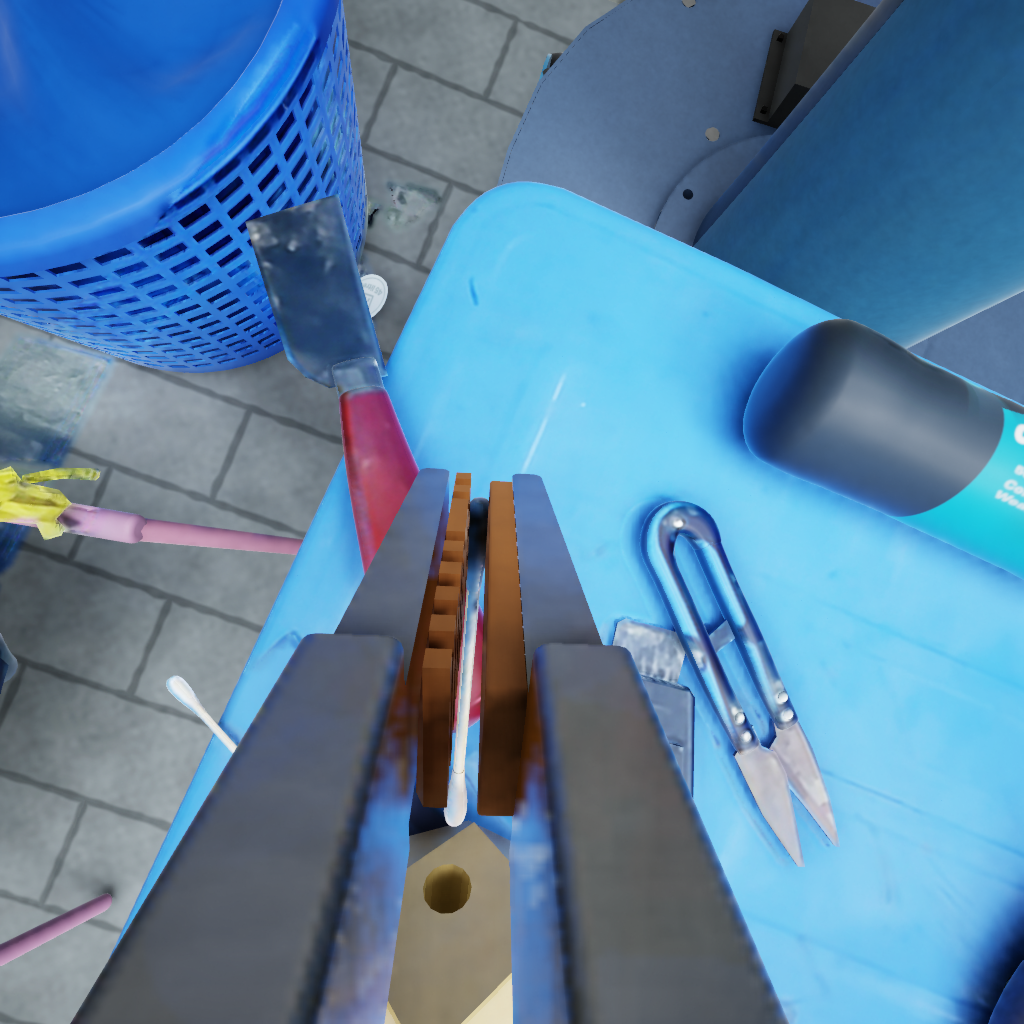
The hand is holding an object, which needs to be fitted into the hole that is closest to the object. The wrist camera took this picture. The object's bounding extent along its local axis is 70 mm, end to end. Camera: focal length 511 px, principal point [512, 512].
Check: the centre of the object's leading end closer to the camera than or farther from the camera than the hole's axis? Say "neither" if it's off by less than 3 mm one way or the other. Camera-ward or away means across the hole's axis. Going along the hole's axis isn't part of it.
neither
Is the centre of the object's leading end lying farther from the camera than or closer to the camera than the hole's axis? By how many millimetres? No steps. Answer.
1.7 mm closer
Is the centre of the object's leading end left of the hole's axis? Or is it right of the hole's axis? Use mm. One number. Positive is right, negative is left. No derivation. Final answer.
0.2
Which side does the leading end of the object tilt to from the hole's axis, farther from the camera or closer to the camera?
Farther
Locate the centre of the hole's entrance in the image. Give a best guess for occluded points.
[447, 887]
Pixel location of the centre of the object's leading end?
[454, 821]
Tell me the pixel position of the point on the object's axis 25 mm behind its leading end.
[461, 729]
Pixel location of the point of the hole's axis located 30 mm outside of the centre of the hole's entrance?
[457, 776]
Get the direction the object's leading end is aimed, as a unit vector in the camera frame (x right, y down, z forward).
[-0.10, 0.91, 0.41]
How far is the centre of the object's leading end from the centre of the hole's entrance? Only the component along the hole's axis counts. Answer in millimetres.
20.5 mm
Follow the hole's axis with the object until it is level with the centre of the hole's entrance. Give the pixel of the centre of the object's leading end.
[447, 895]
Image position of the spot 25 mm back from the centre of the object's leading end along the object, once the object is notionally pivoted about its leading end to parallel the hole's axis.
[463, 716]
